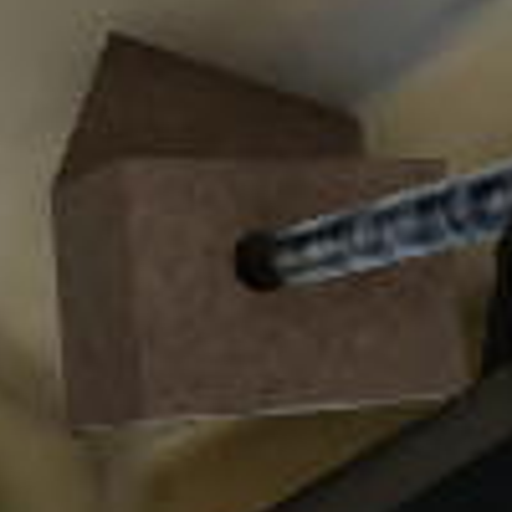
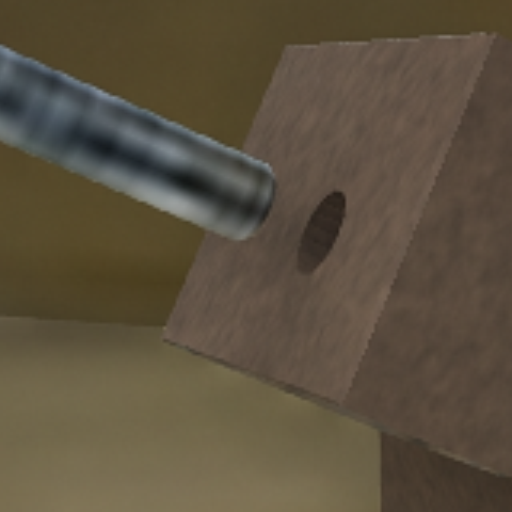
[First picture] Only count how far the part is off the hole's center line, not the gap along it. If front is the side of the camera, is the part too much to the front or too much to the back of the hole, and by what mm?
Too much to the back, 1.7 mm.
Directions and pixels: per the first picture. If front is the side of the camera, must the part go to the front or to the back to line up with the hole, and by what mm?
To the front, 1.7 mm.
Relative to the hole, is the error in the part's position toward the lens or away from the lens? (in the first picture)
Away from the lens
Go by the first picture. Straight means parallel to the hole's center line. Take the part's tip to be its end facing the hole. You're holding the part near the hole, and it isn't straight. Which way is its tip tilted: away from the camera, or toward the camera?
toward
